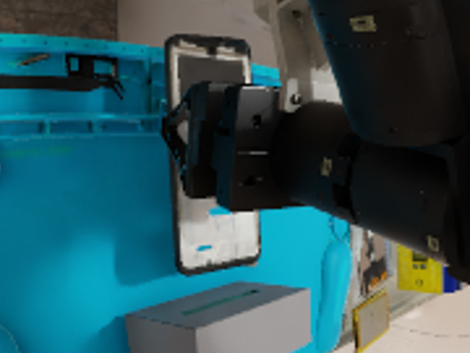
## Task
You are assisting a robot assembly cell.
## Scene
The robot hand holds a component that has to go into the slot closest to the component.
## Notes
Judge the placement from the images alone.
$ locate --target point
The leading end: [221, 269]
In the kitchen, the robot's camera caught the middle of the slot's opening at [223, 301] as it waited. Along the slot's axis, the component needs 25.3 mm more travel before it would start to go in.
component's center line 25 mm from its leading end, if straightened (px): [218, 234]
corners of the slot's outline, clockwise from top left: [183, 312], [251, 290], [258, 291], [190, 313]
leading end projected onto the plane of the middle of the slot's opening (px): [223, 303]
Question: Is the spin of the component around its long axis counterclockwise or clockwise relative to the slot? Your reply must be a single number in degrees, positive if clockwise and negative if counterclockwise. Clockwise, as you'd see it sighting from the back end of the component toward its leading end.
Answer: 10
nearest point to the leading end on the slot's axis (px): [221, 267]
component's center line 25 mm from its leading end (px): [218, 234]
